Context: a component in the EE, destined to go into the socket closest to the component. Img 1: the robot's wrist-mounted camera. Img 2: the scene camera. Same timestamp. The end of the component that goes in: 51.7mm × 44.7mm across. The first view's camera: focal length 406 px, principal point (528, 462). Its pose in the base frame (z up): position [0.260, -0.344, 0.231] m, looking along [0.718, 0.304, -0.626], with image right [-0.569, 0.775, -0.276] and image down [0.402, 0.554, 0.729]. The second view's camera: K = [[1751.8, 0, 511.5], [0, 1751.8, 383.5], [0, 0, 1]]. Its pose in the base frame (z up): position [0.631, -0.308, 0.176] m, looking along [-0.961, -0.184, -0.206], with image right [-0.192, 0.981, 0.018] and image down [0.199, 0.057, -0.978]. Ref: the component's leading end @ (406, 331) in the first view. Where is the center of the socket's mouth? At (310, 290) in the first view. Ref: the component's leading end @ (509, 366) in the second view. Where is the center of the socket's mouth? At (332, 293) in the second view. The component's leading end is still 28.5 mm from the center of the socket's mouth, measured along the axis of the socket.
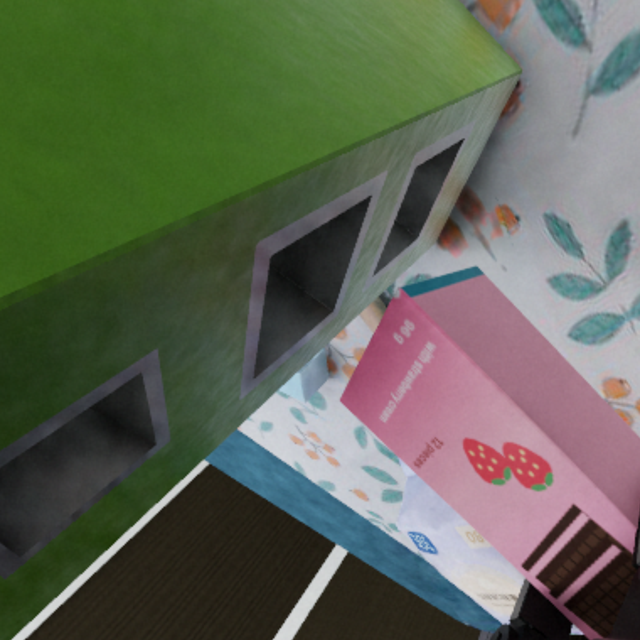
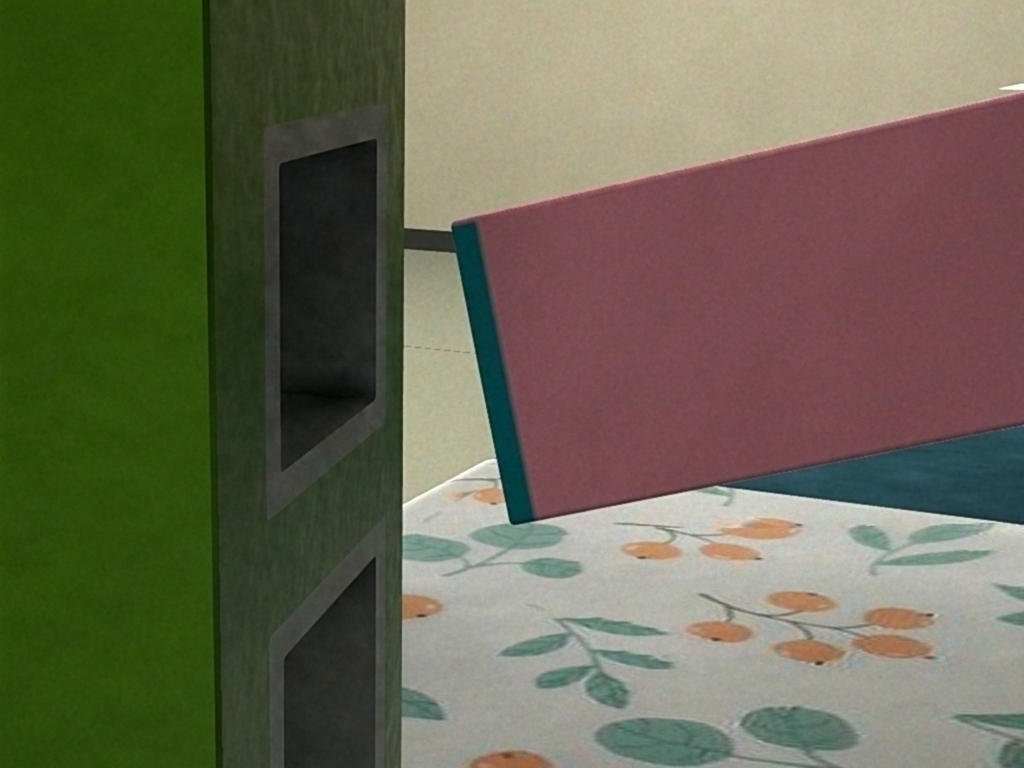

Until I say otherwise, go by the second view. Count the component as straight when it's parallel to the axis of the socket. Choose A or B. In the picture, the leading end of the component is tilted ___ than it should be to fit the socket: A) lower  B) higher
A
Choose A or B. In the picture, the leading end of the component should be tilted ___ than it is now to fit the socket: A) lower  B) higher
B
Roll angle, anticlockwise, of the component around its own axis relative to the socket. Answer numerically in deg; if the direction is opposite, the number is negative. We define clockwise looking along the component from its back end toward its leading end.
-8
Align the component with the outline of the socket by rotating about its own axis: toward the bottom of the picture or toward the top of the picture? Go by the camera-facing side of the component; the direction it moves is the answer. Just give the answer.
Down
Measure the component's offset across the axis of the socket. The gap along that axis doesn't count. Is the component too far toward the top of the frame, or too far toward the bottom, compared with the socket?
Too far toward the bottom
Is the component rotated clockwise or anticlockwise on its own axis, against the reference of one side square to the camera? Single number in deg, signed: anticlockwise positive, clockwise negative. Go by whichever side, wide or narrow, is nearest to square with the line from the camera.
0
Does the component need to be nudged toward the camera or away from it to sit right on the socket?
Toward it
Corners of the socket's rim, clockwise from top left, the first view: (270, 256), (372, 193), (333, 311), (252, 381)
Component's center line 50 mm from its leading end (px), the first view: (509, 434)
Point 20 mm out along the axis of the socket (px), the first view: (368, 333)
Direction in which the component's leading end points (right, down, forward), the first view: [-0.70, -0.70, -0.11]
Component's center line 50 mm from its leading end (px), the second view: (827, 299)
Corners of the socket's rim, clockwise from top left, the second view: (278, 161), (376, 138), (376, 399), (280, 473)
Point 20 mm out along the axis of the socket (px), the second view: (456, 299)
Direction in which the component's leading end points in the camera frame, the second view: [-0.96, 0.20, 0.19]
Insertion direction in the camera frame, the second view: [-0.98, -0.06, 0.18]
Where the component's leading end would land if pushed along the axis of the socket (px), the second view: (334, 356)
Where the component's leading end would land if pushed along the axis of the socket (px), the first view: (330, 273)
